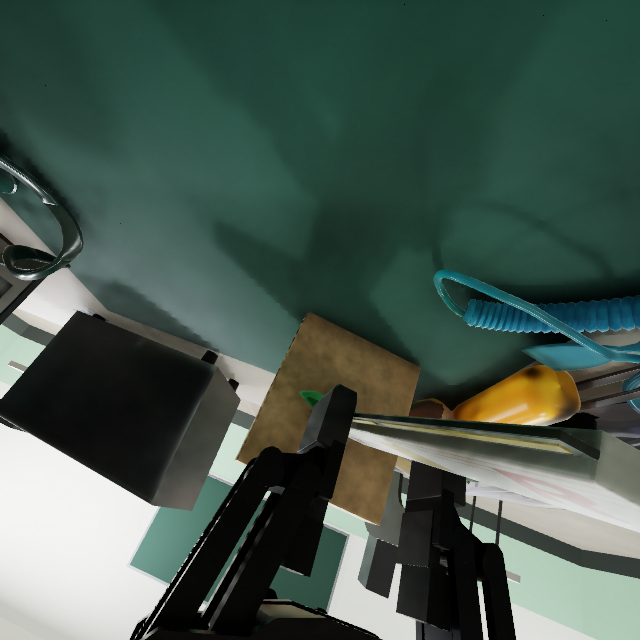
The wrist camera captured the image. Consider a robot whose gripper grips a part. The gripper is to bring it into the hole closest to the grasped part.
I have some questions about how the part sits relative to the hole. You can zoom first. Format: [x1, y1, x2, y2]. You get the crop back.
[280, 250, 540, 510]
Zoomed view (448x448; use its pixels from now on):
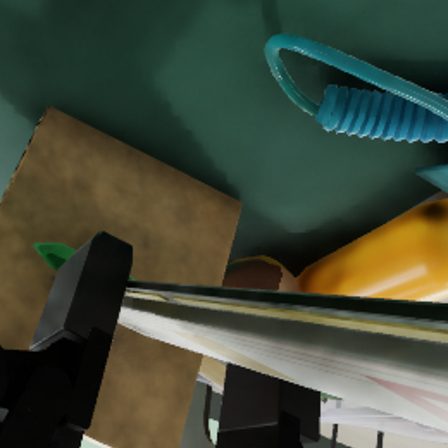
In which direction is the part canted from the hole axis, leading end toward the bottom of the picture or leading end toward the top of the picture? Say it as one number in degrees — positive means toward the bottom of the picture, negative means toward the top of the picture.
-8
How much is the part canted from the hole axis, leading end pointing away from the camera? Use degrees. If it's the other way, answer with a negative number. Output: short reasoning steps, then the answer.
Leading end at (100, 301)
50 mm back along its center line: (175, 317)
If it were straight, that would be at (181, 269)
The difference has a component of 24.3 px nearer to the camera
At about 4.62 px/mm, that's 24.3 / 4.62 = 5.3 mm
Its back end leans asin(5.3 / 50) = 6° that way, so its leading end points further from the camera
Answer: 6
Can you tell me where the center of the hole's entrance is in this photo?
(89, 271)
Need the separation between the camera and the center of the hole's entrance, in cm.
17.0 cm
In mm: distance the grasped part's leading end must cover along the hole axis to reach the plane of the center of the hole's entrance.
2.5 mm
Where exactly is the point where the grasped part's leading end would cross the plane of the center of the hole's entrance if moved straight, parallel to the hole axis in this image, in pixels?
(98, 302)
